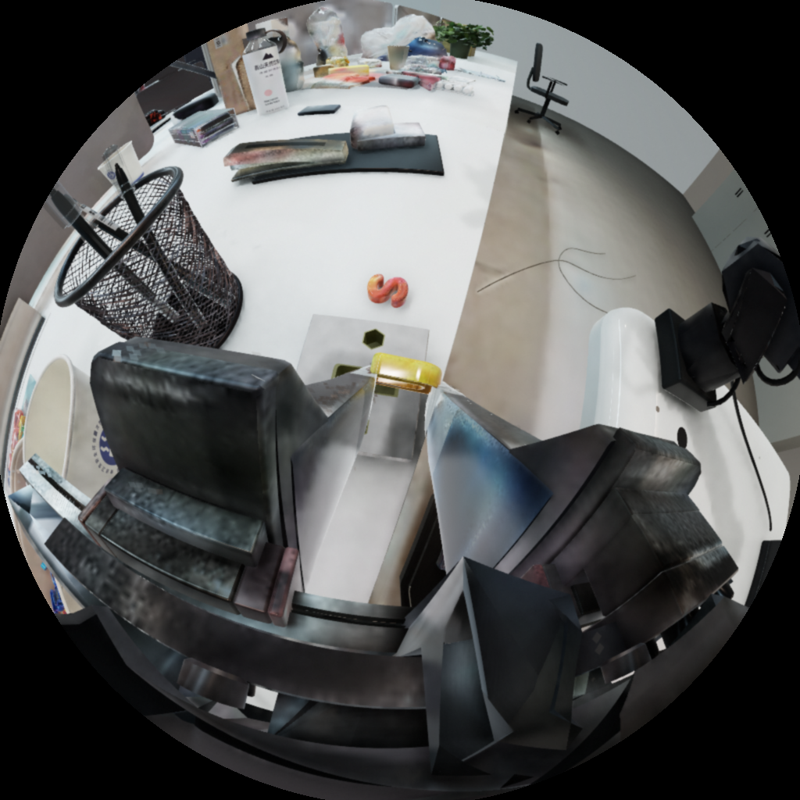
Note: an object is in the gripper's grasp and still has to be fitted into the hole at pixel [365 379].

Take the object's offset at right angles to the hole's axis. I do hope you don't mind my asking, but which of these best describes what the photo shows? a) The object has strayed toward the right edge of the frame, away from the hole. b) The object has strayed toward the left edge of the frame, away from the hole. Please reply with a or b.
a

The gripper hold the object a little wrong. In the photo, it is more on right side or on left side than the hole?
Right side

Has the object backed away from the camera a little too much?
No

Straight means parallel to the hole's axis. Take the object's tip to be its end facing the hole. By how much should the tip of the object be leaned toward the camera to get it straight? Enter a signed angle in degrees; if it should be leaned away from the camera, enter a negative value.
9°

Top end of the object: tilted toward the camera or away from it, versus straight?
Toward

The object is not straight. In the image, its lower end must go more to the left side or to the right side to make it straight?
right

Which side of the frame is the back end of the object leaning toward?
Right
